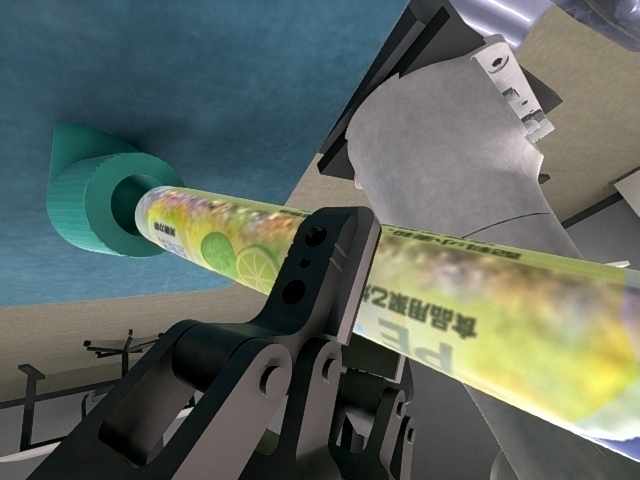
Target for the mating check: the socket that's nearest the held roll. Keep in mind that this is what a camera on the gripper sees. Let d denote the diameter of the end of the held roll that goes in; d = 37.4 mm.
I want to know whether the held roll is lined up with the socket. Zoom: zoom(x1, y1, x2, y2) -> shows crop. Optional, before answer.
zoom(30, 20, 390, 380)
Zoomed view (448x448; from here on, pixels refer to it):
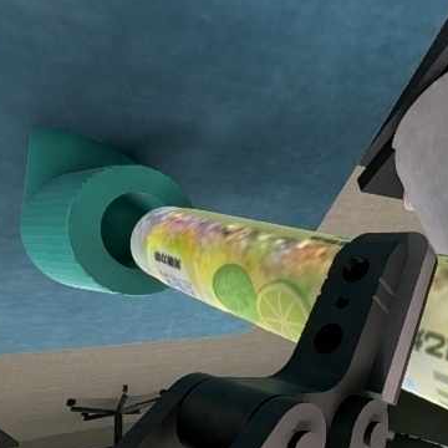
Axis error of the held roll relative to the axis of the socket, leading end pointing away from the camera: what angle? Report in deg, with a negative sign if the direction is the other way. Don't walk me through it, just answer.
6
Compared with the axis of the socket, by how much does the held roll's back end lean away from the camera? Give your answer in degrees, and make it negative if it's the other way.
-6
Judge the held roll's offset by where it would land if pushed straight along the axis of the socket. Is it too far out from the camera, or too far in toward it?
Too far out from the camera, 5.5 mm.
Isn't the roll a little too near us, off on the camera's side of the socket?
No
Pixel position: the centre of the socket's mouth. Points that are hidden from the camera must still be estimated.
x=142, y=231
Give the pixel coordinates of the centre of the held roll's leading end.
x=167, y=242
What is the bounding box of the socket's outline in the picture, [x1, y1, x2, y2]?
[100, 192, 177, 269]
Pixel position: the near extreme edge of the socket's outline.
x=99, y=230
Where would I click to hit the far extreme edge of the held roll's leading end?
x=201, y=242
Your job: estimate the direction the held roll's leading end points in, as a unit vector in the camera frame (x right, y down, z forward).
[-0.76, -0.19, 0.63]
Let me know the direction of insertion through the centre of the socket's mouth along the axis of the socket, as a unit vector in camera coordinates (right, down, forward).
[-0.83, -0.06, 0.55]
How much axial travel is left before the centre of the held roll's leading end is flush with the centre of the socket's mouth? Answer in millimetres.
13.0 mm
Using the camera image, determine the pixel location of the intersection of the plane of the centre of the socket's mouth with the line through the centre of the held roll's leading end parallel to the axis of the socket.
x=153, y=242
